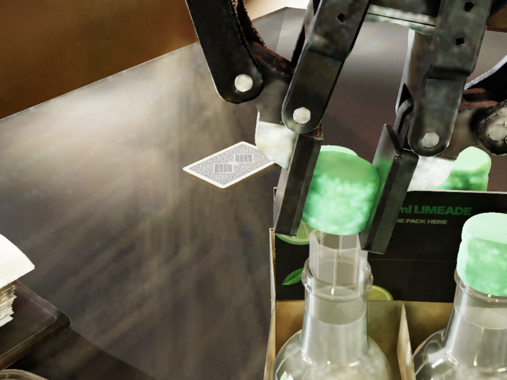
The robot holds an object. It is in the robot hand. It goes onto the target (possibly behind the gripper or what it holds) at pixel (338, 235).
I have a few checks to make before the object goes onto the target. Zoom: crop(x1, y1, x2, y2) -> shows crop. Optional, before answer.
crop(270, 130, 400, 260)
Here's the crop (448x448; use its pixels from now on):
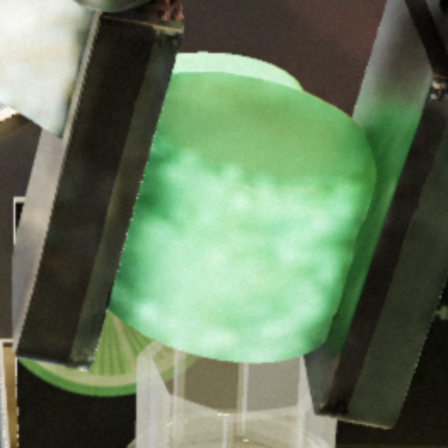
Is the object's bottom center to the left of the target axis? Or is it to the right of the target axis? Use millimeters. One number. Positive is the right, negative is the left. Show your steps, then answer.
Bottom at (208, 291), target at (237, 365)
Gap along the axis ≈ 9.8 mm
Pushed straight on, it lands at (205, 374)
Its miss has a component of 31.7 px to the left
Scale that way ≈ 9.96 px/mm
Offset = 31.7 / 9.96 = 3.2 mm
Answer: -3.2
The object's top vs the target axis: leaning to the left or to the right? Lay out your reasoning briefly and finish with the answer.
Bottom at (208, 291)
10 mm back along its center line: (232, 204)
If it were straight, that would be at (212, 202)
The difference has a component of 21.0 px to the right
At about 10.47 px/mm, that's 21.0 / 10.47 = 2.0 mm
Its top leans asin(2.0 / 10) = 12° that way, so its bottom points to the left
Answer: right
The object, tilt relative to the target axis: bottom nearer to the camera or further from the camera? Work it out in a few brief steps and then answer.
Bottom at (208, 291)
10 mm back along its center line: (232, 204)
If it were straight, that would be at (212, 202)
The difference has a component of 1.5 px further from the camera
At about 5.1 px/mm, that's 1.5 / 5.1 = 0.3 mm
Its top leans asin(0.3 / 10) = 2° that way, so its bottom points nearer to the camera
Answer: nearer
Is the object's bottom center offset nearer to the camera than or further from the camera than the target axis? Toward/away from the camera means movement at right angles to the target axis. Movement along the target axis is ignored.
nearer
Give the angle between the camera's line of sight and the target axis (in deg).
56
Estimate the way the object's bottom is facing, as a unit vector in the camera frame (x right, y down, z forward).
[-0.17, 0.86, 0.48]
